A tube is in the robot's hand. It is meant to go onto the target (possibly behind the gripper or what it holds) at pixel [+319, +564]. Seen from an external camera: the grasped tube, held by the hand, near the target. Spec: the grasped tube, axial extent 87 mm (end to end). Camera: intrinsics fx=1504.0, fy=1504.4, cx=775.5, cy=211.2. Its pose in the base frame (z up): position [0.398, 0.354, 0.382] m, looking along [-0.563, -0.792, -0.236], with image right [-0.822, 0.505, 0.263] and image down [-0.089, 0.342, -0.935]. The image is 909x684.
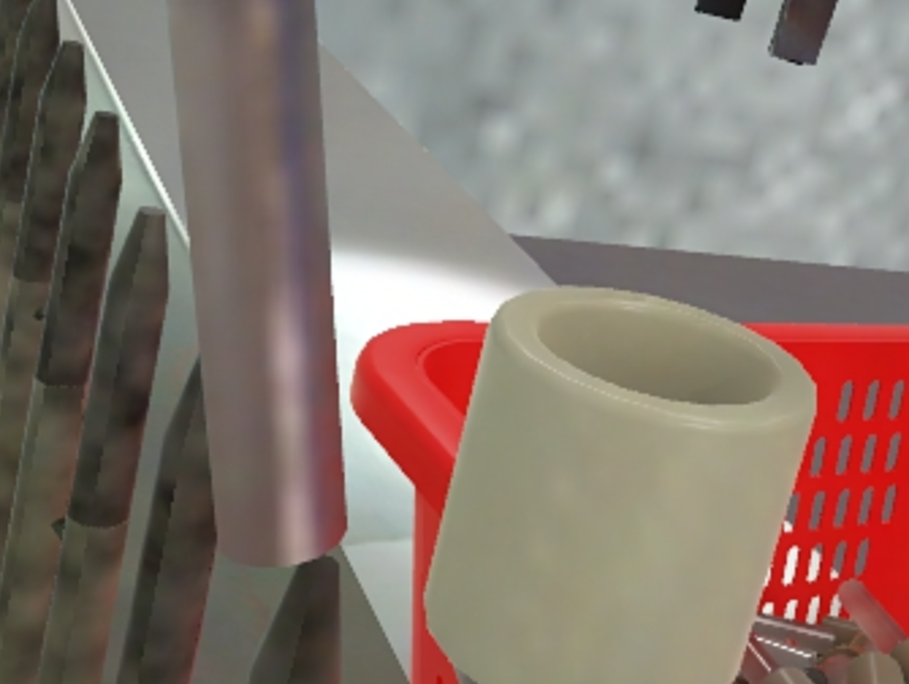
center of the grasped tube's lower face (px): (282, 532)
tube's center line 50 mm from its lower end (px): (243, 29)
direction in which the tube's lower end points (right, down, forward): [-0.04, 0.94, 0.34]
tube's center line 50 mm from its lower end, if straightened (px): (386, 37)
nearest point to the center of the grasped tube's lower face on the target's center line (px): (325, 539)
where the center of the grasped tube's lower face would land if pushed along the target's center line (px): (277, 557)
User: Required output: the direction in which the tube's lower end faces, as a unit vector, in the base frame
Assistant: [-0.24, 0.03, -0.97]
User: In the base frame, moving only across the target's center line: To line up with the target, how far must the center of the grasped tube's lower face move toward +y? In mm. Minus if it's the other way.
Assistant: 1.6
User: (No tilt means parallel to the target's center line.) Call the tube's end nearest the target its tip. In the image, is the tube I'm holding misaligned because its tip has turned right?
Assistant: Yes
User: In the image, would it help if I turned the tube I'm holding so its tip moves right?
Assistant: No
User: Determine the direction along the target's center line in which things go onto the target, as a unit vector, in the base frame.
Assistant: [0.00, 0.00, -1.00]
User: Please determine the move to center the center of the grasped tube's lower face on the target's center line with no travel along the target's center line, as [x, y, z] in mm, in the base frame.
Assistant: [-3.7, 1.6, 0.0]
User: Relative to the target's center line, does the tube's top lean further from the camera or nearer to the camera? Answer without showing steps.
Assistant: nearer
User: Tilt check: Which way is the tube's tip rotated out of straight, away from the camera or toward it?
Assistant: The tip is rotated 3.4° away from the camera.
